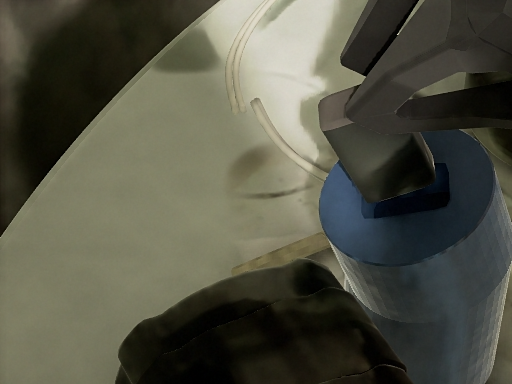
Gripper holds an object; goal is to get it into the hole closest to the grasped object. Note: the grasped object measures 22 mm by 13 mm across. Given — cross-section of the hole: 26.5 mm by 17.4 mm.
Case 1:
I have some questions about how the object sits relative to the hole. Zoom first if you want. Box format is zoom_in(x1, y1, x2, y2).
zoom_in(310, 40, 500, 230)
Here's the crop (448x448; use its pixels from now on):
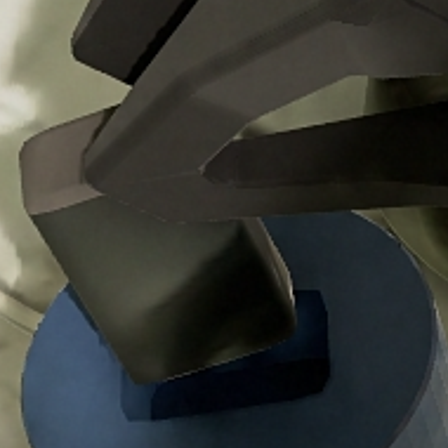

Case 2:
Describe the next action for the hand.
Tilt the object's tail end 6° right, pivoting on its leading end. Roll it 6° clockwise, as seen from its tail end. Then guide it straight in.

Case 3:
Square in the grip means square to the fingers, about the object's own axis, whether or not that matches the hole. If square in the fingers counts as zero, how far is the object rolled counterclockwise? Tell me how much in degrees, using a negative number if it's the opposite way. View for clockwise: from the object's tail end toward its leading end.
11

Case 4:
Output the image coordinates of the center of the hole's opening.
(224,355)

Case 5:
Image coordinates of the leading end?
(212,330)

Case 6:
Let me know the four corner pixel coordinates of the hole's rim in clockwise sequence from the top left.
(122,317), (326,284), (330,394), (120,426)

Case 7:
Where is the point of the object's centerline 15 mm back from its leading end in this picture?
(169,257)

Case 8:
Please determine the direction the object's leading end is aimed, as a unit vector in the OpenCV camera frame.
[0.42, 0.59, 0.69]

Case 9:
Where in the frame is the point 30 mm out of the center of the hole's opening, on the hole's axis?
(163,201)

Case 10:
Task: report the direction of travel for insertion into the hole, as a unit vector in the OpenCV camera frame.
[0.32, 0.60, 0.73]

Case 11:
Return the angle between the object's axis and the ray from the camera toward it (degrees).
43°

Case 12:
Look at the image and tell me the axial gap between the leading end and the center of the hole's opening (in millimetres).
4.9 mm

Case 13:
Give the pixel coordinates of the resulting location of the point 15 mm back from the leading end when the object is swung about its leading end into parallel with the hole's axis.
(182,255)

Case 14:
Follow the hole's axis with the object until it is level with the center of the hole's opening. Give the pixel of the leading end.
(222,354)

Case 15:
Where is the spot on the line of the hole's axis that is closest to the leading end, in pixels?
(214,331)
